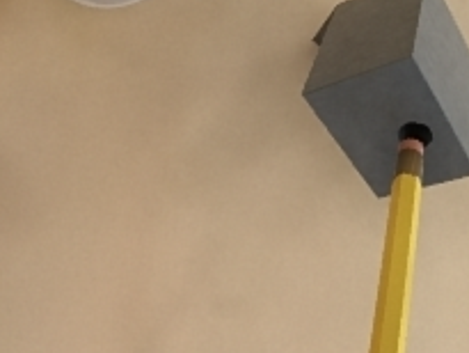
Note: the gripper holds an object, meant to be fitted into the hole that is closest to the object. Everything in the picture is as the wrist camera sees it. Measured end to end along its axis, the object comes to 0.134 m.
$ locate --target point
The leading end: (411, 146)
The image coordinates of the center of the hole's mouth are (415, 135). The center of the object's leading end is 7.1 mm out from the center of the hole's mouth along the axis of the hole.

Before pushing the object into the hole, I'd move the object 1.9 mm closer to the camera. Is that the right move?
No. That move goes the wrong way. Move the object 1.9 mm farther from the camera. Then guide it straight in.
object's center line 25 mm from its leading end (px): (403, 214)
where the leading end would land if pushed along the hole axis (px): (413, 130)
